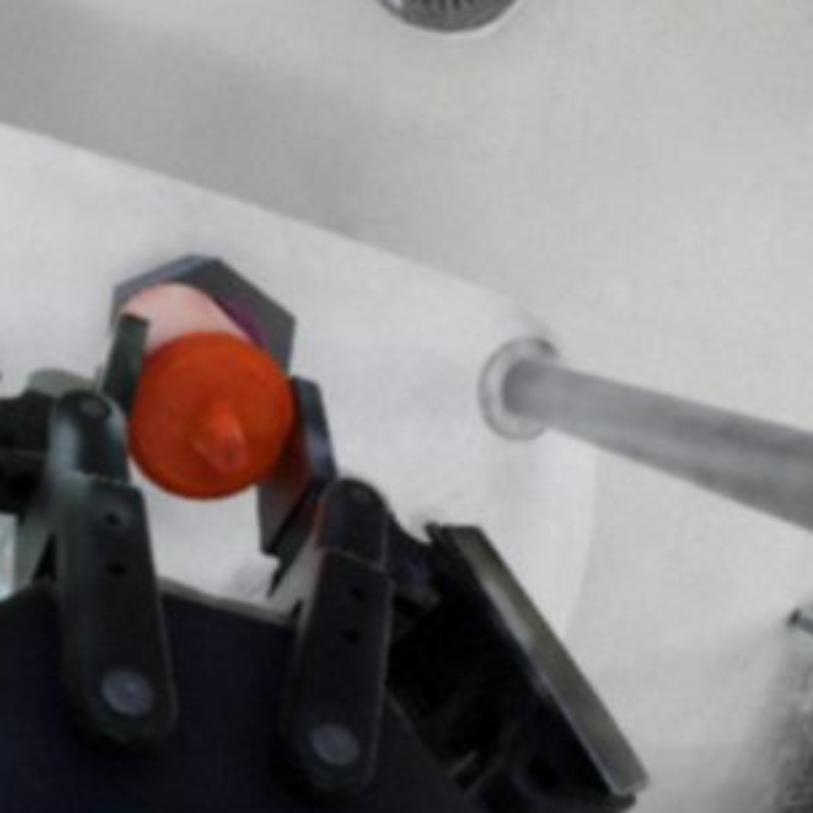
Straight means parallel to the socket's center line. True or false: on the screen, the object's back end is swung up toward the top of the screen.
False
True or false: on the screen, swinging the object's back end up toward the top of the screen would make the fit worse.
False
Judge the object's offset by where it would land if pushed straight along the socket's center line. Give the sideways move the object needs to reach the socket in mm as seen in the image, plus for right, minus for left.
+12 mm
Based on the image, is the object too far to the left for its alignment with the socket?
Yes
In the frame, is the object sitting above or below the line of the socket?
Above
